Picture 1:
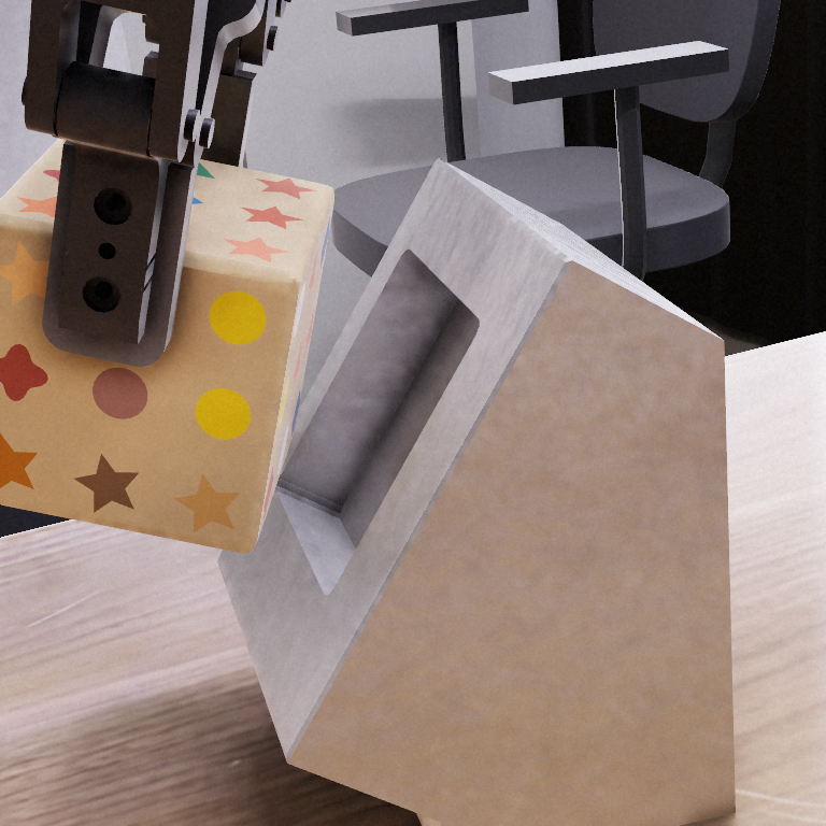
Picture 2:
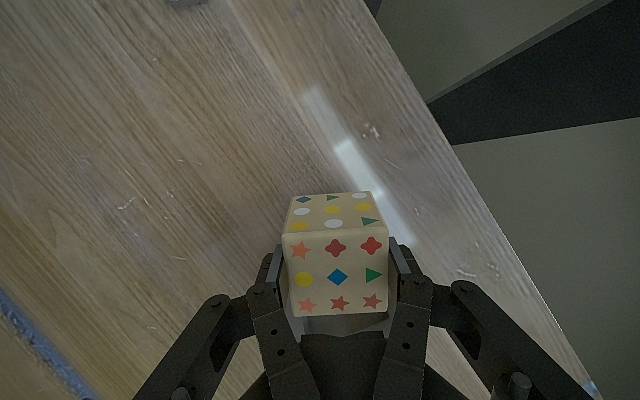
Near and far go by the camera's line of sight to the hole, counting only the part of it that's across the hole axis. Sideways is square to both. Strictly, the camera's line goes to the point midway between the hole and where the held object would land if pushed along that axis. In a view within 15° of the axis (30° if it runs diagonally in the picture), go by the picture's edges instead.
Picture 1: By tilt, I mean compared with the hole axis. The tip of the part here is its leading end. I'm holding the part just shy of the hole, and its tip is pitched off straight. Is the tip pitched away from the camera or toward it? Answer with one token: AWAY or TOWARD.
TOWARD
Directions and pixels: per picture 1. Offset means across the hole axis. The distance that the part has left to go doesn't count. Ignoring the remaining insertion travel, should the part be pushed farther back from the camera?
No.
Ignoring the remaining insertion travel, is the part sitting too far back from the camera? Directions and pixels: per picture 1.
Yes.
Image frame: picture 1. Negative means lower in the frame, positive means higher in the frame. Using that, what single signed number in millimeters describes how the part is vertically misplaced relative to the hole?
+2.5 mm
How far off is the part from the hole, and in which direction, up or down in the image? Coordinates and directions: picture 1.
2.5 mm up
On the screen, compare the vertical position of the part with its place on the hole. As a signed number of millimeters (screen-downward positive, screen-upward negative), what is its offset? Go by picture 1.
-2.5 mm
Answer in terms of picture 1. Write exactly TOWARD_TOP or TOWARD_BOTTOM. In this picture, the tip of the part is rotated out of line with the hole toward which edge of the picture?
TOWARD_TOP
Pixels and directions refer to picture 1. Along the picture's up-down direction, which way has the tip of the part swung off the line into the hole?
Upward
